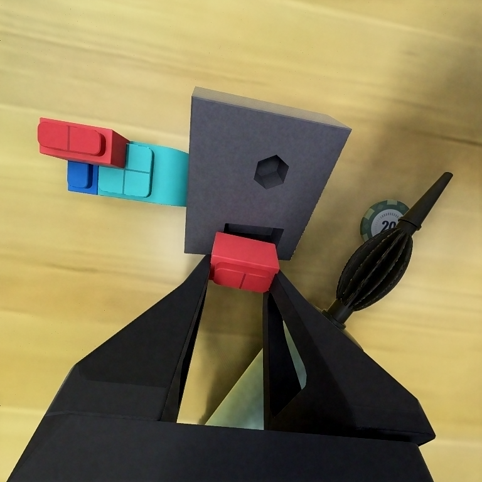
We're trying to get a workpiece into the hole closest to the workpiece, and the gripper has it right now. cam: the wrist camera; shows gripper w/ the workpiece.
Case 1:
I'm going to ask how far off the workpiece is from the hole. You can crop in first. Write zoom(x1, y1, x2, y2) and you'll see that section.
zoom(170, 180, 310, 320)
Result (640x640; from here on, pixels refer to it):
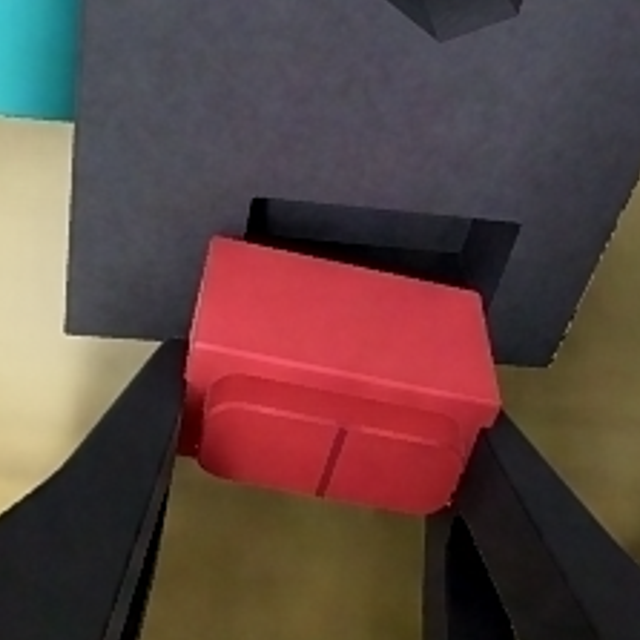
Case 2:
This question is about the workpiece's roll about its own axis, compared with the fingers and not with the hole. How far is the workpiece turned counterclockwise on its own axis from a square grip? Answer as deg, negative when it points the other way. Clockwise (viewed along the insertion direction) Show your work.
Across its leading end, its midline runs from (200, 289) to (460, 343)
Square in the fingers, that would run from (199, 294) to (461, 338)
So it's rolled about 3° clockwise
Answer: -3
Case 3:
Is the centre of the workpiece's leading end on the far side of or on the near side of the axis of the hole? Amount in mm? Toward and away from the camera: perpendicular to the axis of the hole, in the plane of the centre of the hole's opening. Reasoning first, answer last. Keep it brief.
Leading end at (332, 316), hole at (375, 264)
Gap along the axis ≈ 5.8 mm
Pushed straight in, it lands at (327, 284)
Its miss has a component of 11.4 px to the far side
Scale that way ≈ 6.21 px/mm
Offset = 11.4 / 6.21 = 1.8 mm
Answer: 1.8 mm to the far side
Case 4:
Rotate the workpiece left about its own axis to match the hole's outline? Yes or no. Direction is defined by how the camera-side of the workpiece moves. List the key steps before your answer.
Across its leading end, its midline runs from (200, 289) to (460, 343)
Matched to the hole, that would run from (199, 295) to (462, 337)
So it's rolled about 3° right
Answer: yes
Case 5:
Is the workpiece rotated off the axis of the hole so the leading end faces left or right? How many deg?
5° right
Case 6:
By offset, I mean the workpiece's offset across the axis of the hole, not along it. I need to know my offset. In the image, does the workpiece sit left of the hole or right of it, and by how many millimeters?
Left of it, 6.2 mm
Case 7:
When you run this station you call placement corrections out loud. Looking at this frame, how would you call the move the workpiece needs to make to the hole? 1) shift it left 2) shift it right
2
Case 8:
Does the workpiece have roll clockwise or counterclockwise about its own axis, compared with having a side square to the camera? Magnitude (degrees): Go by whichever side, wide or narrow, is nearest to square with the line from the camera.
14° clockwise
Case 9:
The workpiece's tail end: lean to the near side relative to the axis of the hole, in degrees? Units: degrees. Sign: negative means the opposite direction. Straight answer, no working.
7
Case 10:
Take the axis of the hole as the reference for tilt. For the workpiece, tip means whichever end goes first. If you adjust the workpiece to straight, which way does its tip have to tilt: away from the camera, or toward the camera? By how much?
Toward the camera, 7 degrees
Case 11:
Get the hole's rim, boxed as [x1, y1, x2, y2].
[232, 196, 522, 323]
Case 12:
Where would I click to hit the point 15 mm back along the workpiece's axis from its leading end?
(331, 402)
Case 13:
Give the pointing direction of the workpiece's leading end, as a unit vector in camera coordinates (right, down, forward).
[0.01, -0.58, 0.82]
